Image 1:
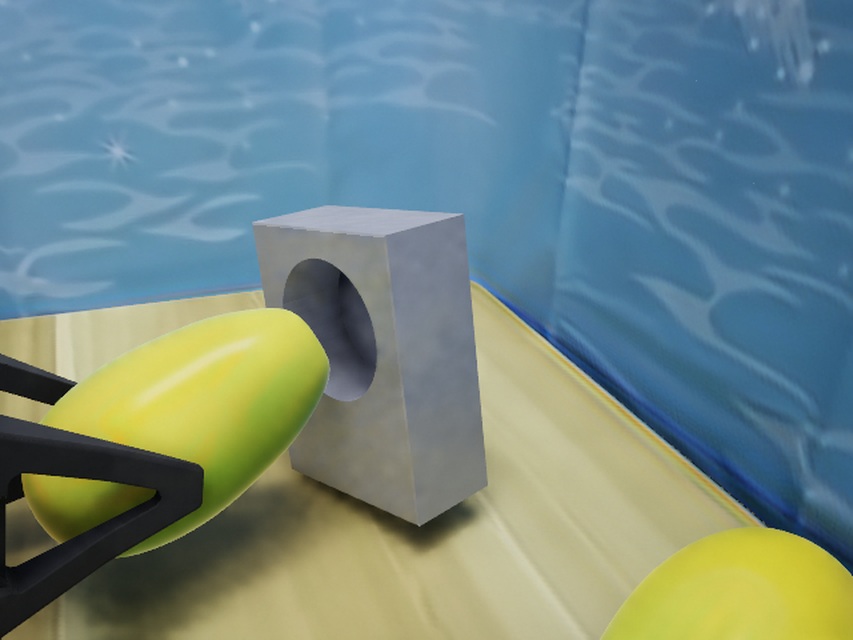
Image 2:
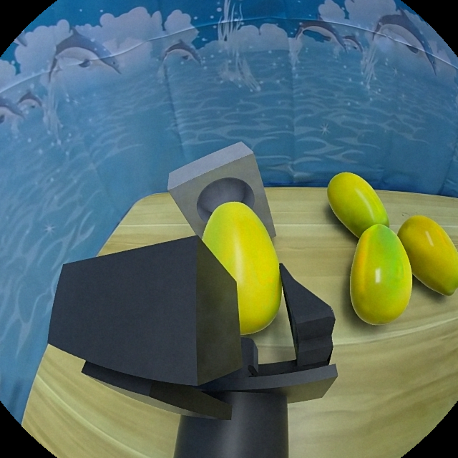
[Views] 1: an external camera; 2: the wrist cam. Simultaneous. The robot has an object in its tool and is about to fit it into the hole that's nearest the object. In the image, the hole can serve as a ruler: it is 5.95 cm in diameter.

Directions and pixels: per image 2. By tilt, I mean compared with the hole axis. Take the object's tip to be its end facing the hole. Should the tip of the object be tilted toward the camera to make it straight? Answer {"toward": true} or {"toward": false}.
{"toward": false}
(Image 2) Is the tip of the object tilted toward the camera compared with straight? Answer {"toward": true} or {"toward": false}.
{"toward": true}
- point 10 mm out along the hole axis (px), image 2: [228, 209]
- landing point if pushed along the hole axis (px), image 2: [229, 203]
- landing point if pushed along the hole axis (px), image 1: [331, 333]
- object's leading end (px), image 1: [311, 340]
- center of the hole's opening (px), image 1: [327, 330]
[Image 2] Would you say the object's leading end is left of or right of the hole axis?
right
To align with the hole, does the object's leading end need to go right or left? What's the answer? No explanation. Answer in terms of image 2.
left
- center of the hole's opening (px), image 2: [226, 204]
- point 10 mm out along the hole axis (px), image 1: [306, 337]
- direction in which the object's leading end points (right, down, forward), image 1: [0.78, -0.53, 0.34]
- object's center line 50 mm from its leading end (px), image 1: [199, 413]
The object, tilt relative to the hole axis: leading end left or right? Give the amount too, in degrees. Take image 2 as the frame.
right, 13°
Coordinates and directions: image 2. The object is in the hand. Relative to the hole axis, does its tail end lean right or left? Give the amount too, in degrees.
left, 13°
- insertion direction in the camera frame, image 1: [0.71, -0.27, 0.65]
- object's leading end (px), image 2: [231, 209]
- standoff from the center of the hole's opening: 10.0 mm
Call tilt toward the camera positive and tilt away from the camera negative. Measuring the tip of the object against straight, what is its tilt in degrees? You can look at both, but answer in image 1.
+20°
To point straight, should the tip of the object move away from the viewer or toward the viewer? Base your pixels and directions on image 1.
away
